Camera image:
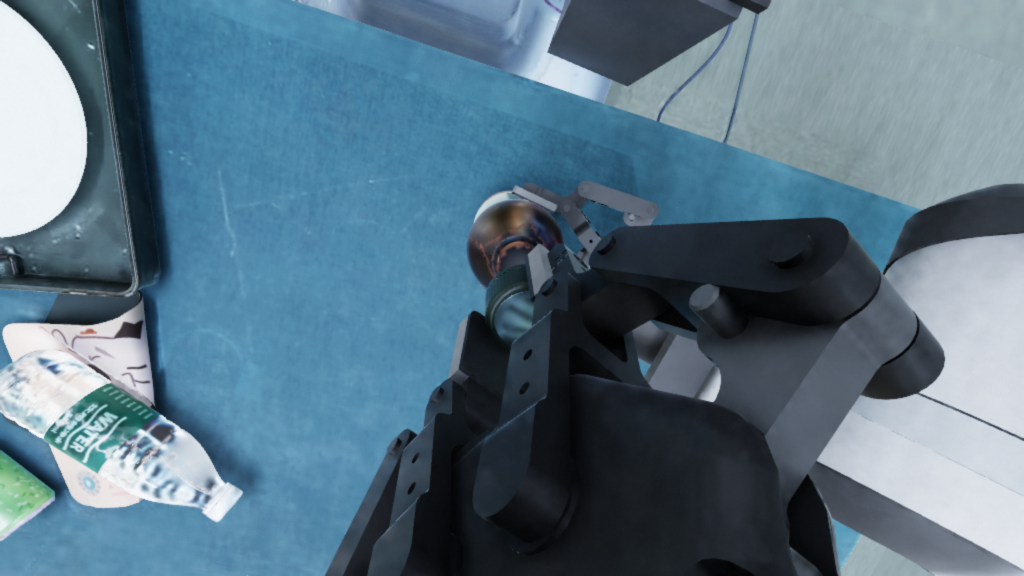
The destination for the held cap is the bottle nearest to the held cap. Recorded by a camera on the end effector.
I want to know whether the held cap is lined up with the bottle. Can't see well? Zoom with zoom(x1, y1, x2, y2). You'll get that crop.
zoom(420, 160, 620, 360)
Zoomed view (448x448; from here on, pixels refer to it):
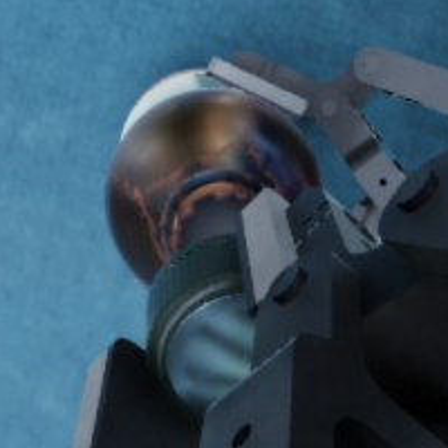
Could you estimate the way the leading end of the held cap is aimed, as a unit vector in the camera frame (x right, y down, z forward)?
[-0.09, -0.48, 0.87]
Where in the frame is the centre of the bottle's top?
[224, 241]
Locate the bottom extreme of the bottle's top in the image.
[224, 291]
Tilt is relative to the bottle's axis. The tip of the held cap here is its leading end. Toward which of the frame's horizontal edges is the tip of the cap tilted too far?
Toward the top edge
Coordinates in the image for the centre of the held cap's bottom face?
[230, 308]
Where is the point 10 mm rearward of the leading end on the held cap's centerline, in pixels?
[237, 339]
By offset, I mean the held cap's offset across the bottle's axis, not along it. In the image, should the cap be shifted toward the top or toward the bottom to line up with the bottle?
Toward the bottom
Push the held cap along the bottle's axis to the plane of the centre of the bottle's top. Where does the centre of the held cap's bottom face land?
[209, 217]
